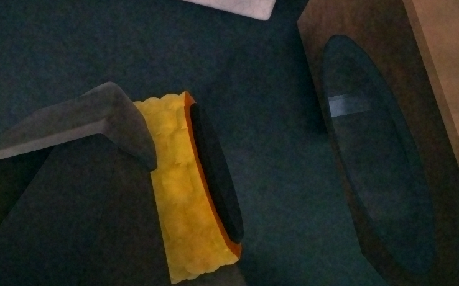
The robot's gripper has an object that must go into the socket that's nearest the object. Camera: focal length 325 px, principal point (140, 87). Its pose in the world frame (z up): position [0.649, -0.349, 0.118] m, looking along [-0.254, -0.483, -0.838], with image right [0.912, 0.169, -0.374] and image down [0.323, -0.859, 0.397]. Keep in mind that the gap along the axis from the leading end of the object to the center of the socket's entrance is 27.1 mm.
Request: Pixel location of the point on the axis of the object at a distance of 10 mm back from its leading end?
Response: (175, 179)

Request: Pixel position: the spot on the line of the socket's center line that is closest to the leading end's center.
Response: (224, 167)

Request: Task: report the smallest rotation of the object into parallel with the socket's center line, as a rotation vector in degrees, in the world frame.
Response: [0, -3, -5]

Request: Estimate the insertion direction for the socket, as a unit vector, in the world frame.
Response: [0.85, 0.49, -0.21]

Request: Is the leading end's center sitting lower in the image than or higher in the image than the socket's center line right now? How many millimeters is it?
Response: 0 mm

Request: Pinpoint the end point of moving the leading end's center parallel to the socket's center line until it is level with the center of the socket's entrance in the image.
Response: (372, 143)

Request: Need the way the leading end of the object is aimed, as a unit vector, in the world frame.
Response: [0.79, 0.56, -0.25]

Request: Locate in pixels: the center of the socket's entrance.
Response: (362, 144)

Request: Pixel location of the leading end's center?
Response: (221, 167)

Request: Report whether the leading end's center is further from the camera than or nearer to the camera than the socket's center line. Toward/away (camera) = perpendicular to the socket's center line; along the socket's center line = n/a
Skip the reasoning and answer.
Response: Nearer

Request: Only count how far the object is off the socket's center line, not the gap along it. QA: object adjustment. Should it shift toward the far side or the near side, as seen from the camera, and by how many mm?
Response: Far side, 6 mm

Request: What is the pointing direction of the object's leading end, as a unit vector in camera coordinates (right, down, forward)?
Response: [0.91, -0.33, -0.26]

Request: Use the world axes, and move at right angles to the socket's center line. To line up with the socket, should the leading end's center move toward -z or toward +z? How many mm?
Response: -z, 5 mm

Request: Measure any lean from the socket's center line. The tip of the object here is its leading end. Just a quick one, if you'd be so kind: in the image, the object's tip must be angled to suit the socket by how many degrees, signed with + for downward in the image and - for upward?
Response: +6°
